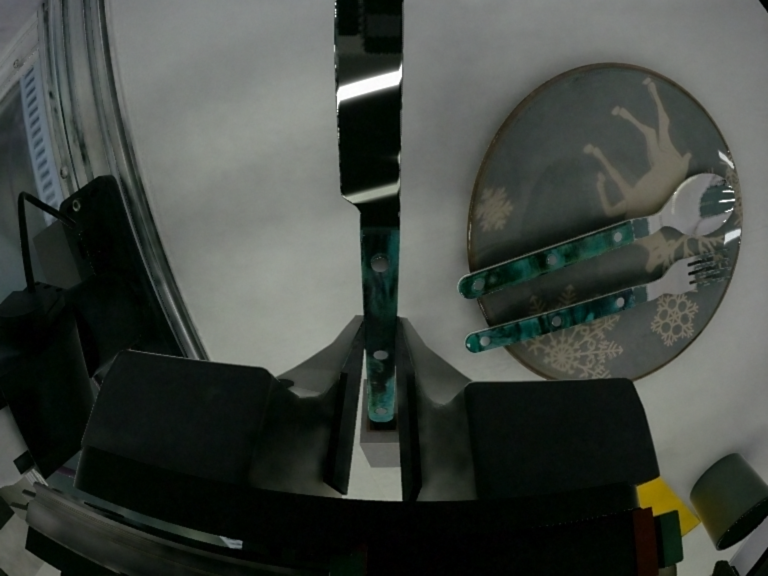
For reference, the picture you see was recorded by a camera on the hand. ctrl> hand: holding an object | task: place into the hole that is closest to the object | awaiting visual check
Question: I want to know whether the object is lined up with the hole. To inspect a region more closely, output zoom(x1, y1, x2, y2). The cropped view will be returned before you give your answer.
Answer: zoom(330, 340, 430, 440)
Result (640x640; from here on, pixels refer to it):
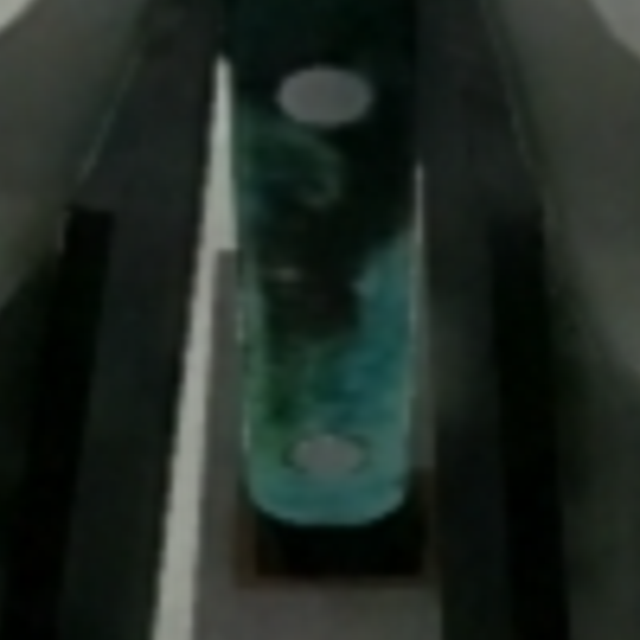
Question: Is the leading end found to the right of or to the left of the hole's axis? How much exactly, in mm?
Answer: 0 mm
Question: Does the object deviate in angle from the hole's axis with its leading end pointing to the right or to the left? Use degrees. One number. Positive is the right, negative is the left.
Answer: -7
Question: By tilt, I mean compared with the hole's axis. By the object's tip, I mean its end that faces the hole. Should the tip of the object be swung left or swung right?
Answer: It should be swung right.
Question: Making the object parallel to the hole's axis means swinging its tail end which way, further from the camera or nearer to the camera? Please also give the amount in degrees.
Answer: 2 deg nearer
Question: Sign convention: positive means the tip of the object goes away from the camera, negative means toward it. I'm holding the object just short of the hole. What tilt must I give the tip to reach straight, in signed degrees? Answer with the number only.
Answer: 2
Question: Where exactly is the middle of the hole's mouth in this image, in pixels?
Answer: (339, 529)
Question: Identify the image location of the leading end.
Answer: (327, 491)
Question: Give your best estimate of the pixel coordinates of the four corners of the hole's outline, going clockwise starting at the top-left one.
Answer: (257, 483), (426, 479), (425, 576), (252, 580)
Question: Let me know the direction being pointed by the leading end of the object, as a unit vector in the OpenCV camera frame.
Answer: [0.00, 0.75, 0.66]
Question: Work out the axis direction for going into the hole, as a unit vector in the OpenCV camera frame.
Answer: [0.11, 0.71, 0.70]
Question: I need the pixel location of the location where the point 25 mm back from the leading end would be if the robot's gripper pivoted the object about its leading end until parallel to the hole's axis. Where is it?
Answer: (288, 351)
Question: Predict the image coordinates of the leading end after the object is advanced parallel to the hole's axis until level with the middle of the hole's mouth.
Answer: (335, 517)
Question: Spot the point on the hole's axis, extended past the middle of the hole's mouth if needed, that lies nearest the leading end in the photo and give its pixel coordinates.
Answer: (332, 503)
